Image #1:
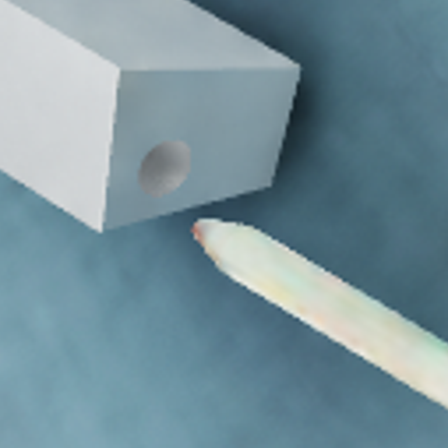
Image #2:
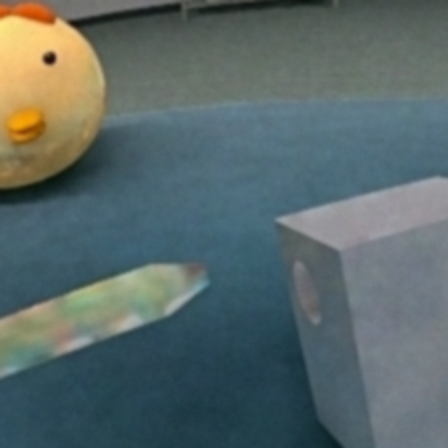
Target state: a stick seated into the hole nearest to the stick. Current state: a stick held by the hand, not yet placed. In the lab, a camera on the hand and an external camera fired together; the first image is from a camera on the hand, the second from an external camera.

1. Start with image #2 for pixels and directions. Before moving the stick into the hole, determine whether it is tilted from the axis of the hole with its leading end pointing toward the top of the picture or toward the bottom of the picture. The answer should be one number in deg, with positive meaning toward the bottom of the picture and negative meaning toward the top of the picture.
-1
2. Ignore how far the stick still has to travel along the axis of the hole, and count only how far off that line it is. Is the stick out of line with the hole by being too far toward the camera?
Yes
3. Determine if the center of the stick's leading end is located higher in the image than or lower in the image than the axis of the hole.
higher
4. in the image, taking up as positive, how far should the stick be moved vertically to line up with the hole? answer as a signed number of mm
-11 mm
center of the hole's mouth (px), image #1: [166, 168]
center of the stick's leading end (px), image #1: [199, 225]
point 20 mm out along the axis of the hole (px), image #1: [233, 209]
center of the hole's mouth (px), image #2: [306, 292]
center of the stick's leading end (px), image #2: [207, 273]
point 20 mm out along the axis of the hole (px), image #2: [224, 319]
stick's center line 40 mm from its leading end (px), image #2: [34, 336]
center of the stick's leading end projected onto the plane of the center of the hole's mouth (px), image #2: [296, 246]
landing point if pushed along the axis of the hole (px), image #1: [124, 179]
